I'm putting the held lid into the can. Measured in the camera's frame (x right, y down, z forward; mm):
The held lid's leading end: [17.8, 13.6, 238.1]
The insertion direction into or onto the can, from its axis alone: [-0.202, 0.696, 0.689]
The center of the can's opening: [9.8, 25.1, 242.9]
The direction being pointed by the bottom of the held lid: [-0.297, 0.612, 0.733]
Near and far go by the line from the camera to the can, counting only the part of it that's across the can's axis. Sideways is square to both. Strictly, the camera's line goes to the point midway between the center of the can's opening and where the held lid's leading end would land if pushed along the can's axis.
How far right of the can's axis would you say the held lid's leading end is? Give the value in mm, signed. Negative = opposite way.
4
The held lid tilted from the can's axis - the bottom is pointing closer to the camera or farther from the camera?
farther
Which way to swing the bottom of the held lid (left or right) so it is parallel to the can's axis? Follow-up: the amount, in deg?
right, 7°
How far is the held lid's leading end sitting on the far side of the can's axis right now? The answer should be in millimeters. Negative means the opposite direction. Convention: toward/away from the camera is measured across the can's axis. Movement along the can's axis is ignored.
6
